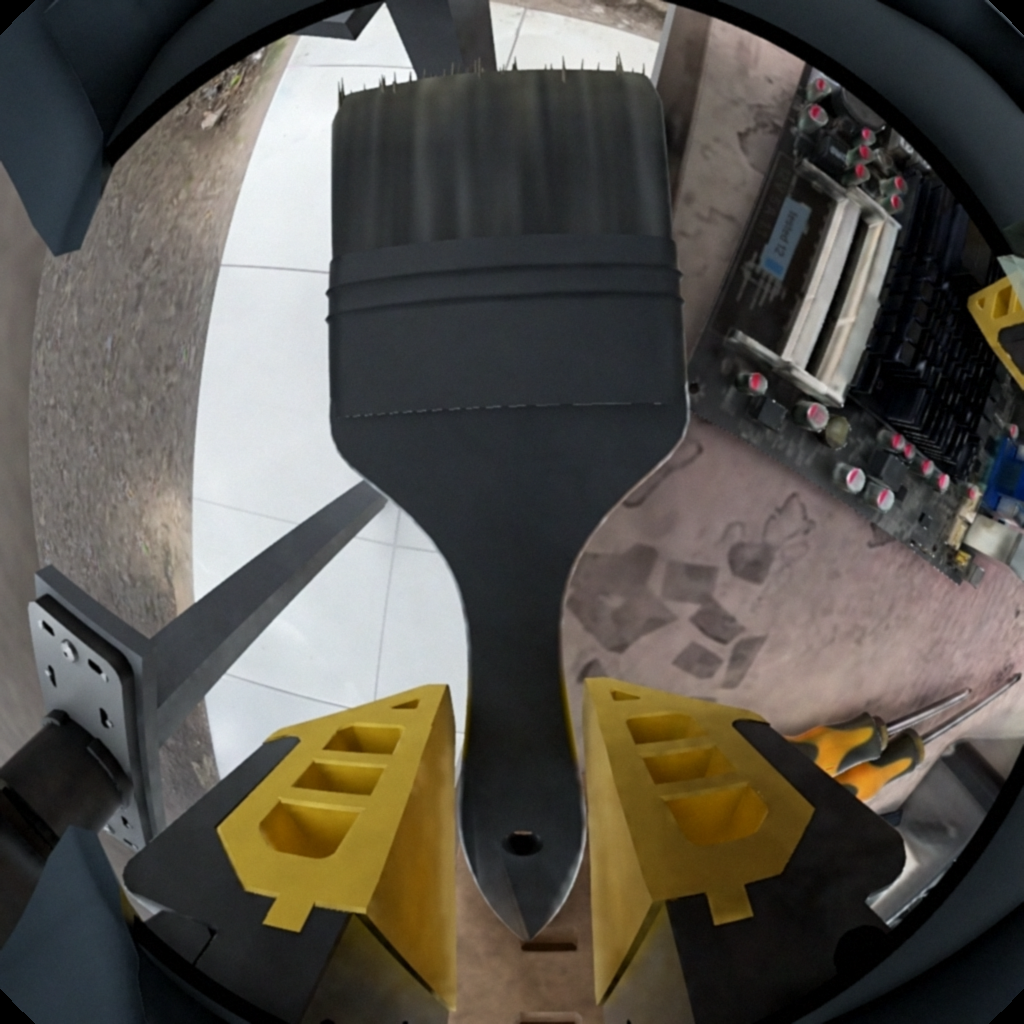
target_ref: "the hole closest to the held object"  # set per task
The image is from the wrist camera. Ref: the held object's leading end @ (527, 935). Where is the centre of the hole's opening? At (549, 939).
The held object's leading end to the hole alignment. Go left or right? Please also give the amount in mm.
6.8 mm right

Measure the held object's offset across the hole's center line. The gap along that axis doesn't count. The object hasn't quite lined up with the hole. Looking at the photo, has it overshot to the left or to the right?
It has overshot to the left.

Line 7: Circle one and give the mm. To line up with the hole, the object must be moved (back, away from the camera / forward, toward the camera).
Back, away from the camera, 0.8 mm

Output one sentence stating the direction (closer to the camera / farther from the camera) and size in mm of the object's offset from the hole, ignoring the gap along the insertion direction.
The object is 0.8 mm closer to the camera.

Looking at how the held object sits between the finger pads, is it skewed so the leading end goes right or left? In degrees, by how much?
0.3° left

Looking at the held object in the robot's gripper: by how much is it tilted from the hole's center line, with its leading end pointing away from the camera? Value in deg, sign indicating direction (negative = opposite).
-6.8

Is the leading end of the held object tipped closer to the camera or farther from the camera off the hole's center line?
Closer

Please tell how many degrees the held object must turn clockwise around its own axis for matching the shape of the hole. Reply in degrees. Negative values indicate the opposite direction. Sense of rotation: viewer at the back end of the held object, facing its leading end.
0.9

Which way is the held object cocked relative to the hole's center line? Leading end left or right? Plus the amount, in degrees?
0.2° right
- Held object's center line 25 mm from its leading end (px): (525, 894)
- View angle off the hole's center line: 22.8°
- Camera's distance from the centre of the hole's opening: 17.1 cm
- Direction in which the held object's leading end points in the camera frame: [0.04, 0.99, 0.17]
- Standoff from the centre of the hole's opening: 5.1 mm
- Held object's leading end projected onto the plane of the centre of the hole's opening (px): (527, 941)
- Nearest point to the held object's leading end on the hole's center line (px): (549, 933)
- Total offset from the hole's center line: 6.9 mm
